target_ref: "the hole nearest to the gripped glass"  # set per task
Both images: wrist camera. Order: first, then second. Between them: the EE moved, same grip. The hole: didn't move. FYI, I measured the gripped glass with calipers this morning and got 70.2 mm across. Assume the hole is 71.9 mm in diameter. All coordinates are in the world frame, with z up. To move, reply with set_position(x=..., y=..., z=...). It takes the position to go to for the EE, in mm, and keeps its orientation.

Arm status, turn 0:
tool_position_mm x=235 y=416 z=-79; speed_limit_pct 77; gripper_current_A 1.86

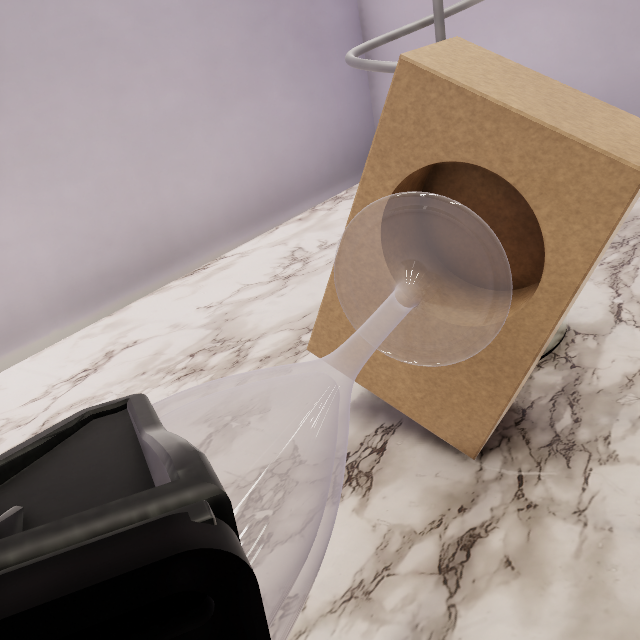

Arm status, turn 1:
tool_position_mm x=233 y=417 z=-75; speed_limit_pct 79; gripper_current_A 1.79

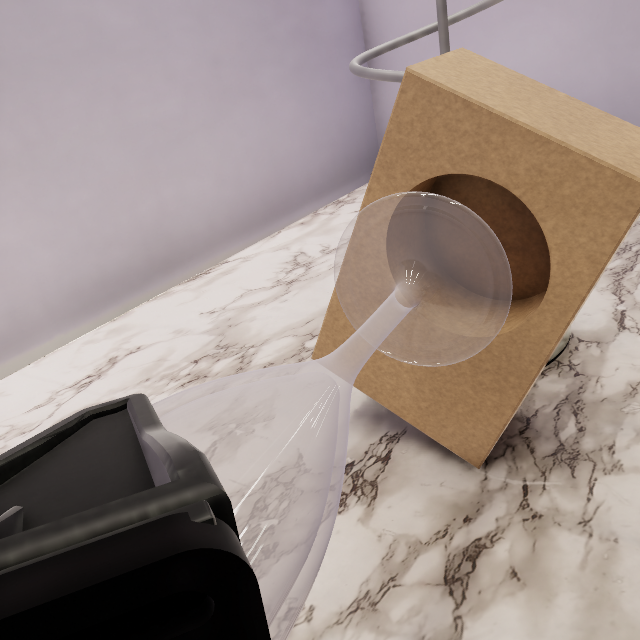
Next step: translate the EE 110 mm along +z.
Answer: set_position(x=233, y=417, z=35)
